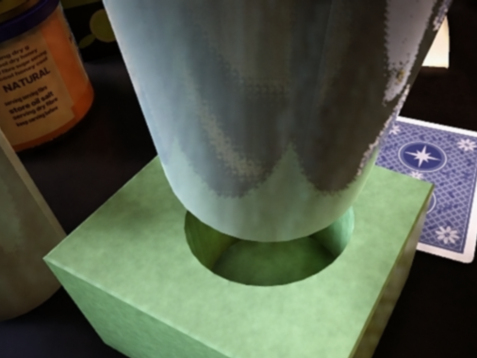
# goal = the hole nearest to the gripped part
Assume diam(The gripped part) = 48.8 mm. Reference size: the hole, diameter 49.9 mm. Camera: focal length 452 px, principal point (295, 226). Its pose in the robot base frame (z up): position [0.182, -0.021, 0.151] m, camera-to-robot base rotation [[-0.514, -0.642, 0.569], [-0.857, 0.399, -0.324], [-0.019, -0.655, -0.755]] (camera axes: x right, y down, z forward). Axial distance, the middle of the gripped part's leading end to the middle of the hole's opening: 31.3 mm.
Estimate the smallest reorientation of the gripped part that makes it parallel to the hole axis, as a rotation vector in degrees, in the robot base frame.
[4, 19, 0]
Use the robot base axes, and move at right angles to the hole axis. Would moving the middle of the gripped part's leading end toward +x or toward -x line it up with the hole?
+x
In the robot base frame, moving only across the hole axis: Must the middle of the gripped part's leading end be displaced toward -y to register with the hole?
Yes
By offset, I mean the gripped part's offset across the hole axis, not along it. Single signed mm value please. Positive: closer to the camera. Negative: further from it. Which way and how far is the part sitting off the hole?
6.3
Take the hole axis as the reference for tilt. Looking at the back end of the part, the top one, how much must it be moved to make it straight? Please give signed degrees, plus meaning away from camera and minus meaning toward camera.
+19°
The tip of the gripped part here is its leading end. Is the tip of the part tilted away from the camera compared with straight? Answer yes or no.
yes
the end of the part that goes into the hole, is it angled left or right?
left
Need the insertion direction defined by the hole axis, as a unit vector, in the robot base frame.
[0.00, 0.00, -1.00]
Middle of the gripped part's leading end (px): (268, 144)
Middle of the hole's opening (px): (269, 215)
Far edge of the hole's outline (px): (264, 159)
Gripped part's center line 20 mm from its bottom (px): (271, 88)
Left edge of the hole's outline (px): (184, 222)
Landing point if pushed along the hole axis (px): (275, 231)
